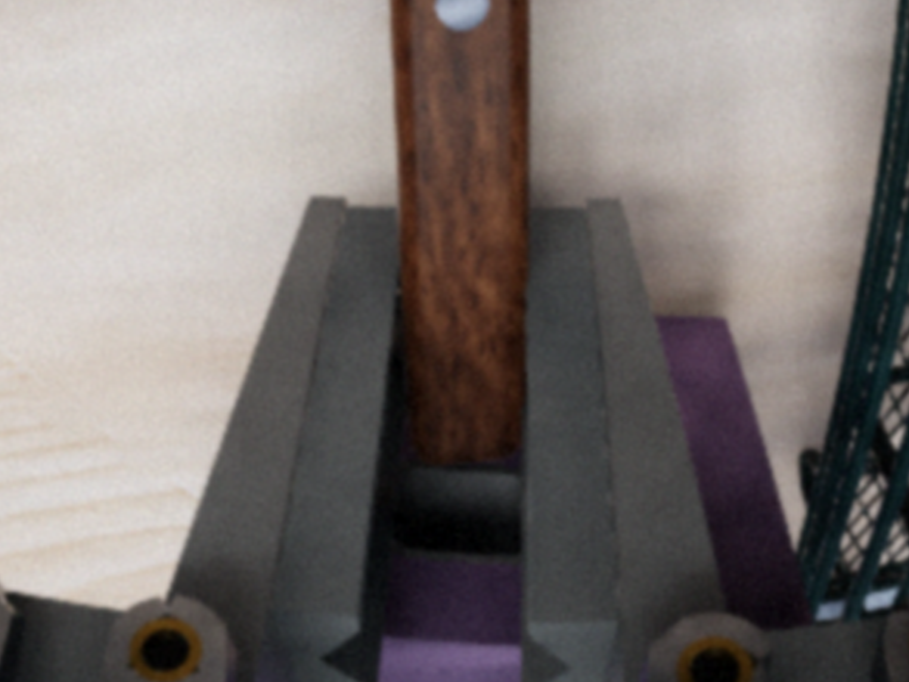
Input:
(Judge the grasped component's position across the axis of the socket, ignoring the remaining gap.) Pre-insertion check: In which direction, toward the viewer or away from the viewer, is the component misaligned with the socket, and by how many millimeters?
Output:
Away from the viewer, 10.7 mm
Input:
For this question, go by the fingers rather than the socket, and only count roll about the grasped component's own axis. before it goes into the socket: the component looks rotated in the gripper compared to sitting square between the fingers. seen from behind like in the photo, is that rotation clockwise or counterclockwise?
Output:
counterclockwise
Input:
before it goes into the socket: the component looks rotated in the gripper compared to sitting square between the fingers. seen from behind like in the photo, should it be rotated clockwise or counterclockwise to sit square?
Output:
clockwise
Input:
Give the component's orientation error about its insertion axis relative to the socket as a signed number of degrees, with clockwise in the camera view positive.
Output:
-8°
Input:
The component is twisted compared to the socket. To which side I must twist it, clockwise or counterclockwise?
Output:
Clockwise
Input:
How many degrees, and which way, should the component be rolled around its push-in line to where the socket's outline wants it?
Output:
8° clockwise.
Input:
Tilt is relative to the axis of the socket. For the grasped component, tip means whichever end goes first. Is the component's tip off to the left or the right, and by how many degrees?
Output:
The right, 5°
